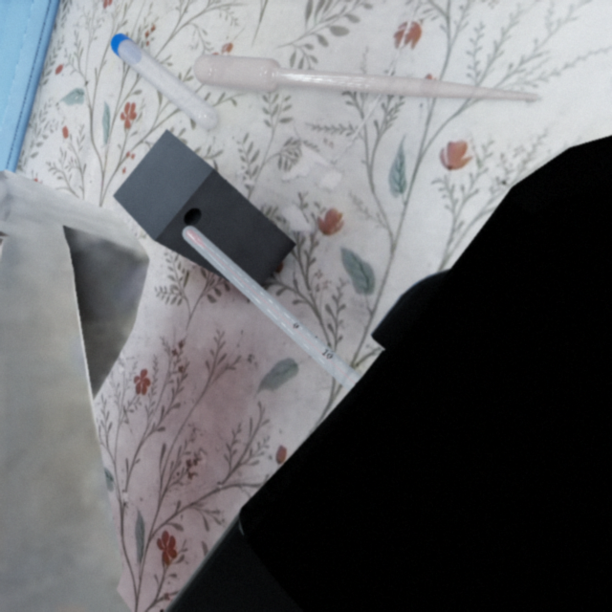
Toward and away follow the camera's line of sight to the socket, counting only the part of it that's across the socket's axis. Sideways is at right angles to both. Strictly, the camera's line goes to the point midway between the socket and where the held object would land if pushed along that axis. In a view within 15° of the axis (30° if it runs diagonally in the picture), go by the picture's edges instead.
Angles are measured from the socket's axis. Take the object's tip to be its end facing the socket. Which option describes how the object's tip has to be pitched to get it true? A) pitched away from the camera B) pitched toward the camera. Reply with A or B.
A

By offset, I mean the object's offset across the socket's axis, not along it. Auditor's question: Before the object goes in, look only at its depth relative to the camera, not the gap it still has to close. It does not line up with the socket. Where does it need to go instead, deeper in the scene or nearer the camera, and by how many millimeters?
Deeper in the scene, 1.6 mm

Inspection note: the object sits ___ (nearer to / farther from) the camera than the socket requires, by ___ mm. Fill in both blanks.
Nearer to, 1.6 mm

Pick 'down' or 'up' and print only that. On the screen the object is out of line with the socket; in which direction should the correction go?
up

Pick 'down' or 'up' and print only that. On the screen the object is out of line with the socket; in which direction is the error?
down
